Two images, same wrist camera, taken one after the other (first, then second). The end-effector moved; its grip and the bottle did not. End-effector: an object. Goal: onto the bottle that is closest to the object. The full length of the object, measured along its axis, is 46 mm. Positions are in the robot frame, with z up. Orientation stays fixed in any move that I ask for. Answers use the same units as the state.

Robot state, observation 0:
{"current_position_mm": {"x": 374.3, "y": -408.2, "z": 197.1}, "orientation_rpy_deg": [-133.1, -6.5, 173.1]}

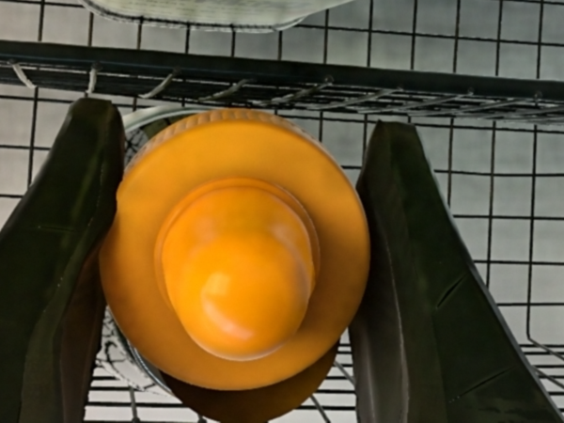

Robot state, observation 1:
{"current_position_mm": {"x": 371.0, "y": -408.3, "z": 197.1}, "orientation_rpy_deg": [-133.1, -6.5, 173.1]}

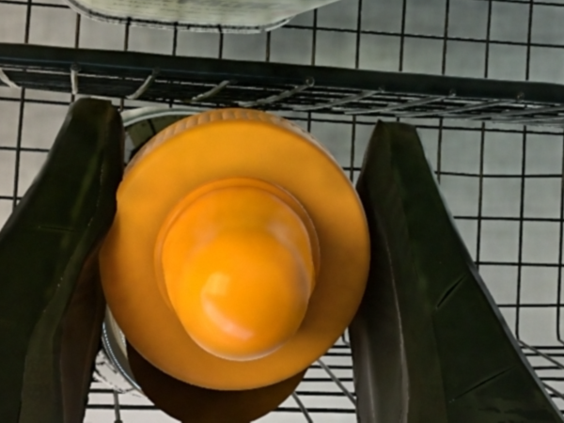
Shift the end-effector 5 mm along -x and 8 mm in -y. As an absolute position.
{"x": 366.0, "y": -416.3, "z": 197.1}
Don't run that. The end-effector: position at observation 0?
{"x": 374.3, "y": -408.2, "z": 197.1}
